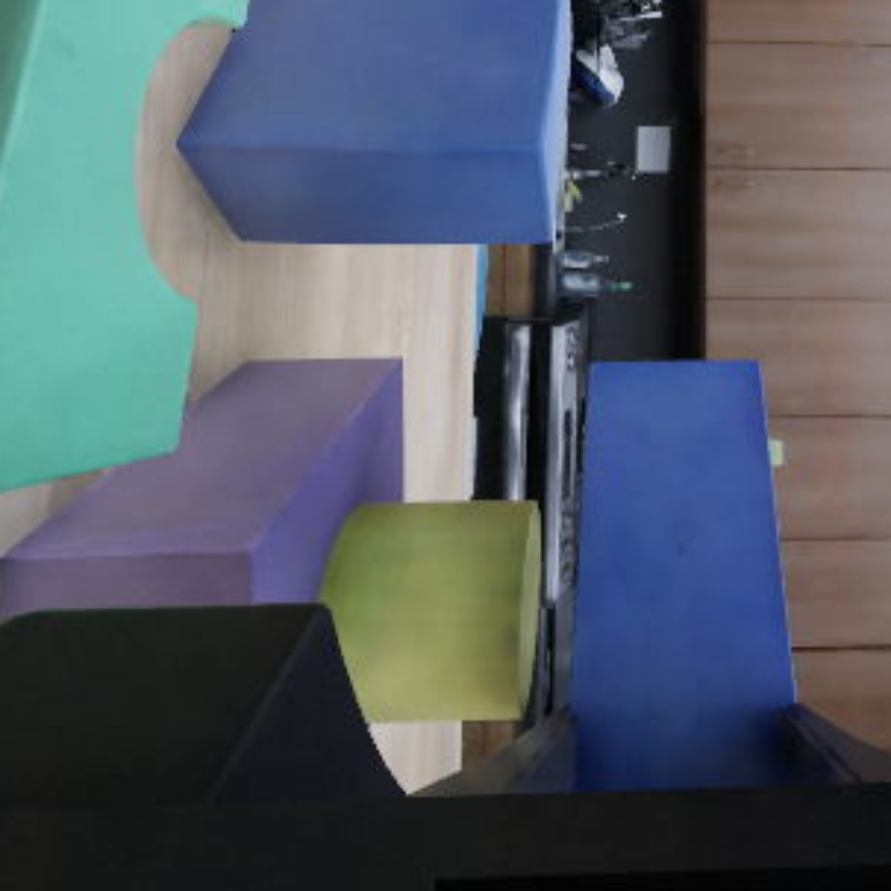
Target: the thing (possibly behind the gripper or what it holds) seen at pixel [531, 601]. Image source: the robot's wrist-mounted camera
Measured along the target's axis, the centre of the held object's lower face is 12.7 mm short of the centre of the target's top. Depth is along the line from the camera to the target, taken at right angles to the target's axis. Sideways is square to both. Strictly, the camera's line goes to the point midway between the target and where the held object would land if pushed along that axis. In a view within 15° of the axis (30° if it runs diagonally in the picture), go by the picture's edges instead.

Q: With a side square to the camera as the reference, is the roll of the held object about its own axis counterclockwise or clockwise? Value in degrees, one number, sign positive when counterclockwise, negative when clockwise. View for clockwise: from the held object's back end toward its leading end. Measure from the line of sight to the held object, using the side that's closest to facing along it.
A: -11

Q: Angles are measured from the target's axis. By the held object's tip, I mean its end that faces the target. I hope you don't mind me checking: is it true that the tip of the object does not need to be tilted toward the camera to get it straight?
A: No

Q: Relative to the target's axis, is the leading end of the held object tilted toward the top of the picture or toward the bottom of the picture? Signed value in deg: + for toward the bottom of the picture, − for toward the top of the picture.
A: 0

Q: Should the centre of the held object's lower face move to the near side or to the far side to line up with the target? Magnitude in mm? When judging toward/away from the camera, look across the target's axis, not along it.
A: Hard to tell from this view: probably between 8.0 mm to the near side and 17.0 mm to the far side. A closer look or another angle would help.

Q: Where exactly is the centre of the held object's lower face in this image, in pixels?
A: [593, 608]

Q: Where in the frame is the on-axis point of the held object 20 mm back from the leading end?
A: [687, 606]

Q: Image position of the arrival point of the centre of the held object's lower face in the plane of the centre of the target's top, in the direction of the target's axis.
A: [533, 610]

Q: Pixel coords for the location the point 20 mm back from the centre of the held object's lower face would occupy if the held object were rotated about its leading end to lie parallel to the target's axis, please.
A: [687, 606]

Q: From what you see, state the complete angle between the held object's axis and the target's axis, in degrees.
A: 3
